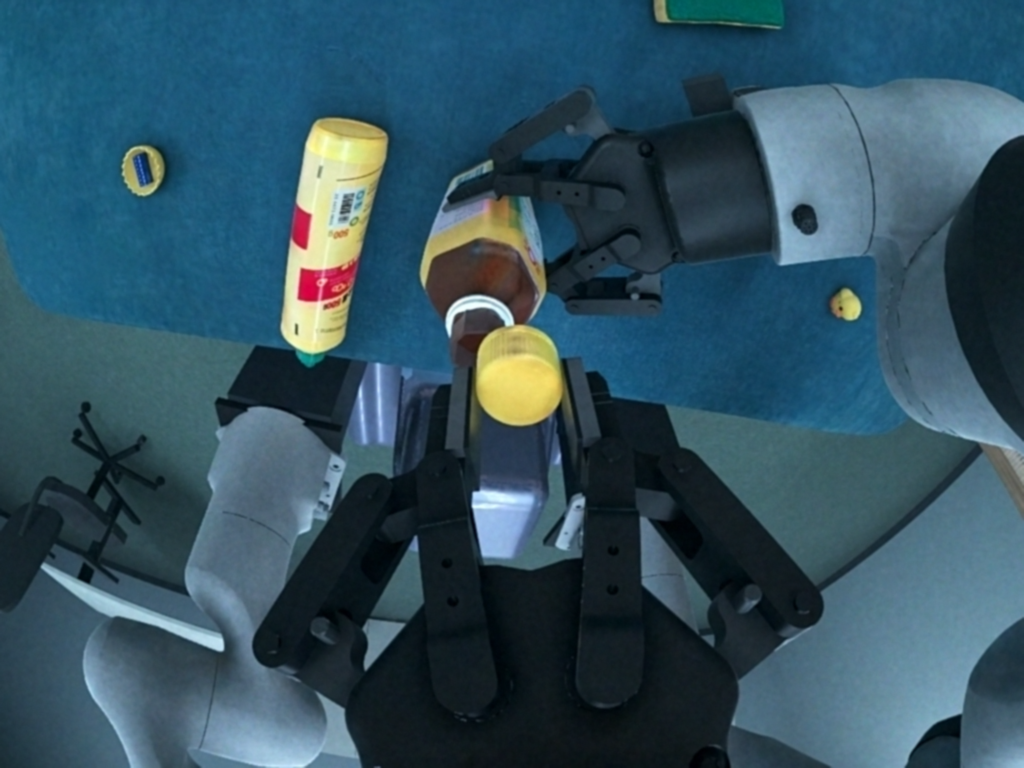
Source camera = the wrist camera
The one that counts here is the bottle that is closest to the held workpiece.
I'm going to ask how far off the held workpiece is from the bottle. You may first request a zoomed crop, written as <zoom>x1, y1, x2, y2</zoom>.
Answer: <zoom>410, 250, 610, 450</zoom>
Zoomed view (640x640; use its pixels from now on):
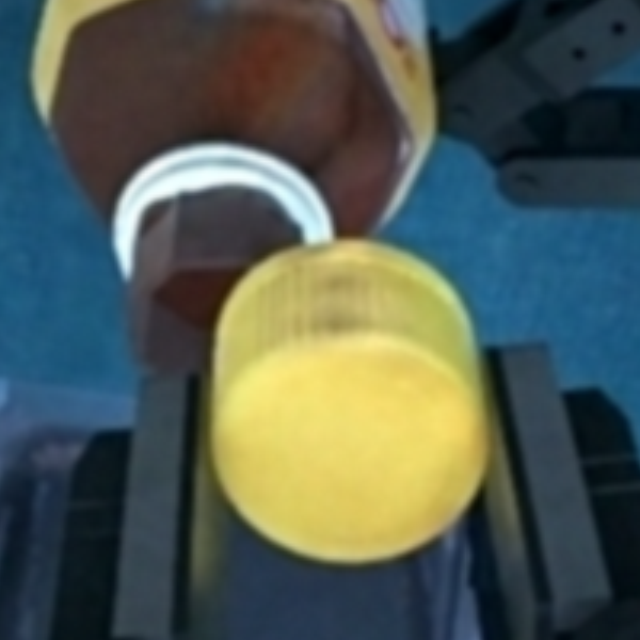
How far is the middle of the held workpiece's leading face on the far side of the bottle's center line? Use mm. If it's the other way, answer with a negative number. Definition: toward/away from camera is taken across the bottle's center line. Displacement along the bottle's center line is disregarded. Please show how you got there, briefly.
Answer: Leading end at (341, 355), bottle at (217, 331)
Gap along the axis ≈ 18.5 mm
Pushed straight on, it lands at (336, 258)
Its miss has a component of 72.9 px to the near side
Scale that way ≈ 6.39 px/mm
Offset = 72.9 / 6.39 = 11.4 mm
Answer: -11.4
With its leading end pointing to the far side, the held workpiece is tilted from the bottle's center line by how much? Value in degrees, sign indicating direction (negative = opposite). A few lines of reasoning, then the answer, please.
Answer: If it were straight, the held workpiece would be seen about 40° from end-on
It's seen about 33° from end-on
Its rear end leans 40 - 33 = 7° to the near side, so its leading end points to the far side
Answer: 7
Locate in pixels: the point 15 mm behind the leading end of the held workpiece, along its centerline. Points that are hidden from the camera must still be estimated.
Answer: (345, 434)
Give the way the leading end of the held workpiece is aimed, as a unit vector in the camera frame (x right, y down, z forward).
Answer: [-0.02, -0.59, 0.81]
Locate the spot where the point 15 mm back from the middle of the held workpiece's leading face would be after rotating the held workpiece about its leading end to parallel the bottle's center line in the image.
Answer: (345, 447)
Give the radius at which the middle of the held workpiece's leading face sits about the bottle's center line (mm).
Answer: 18.7 mm
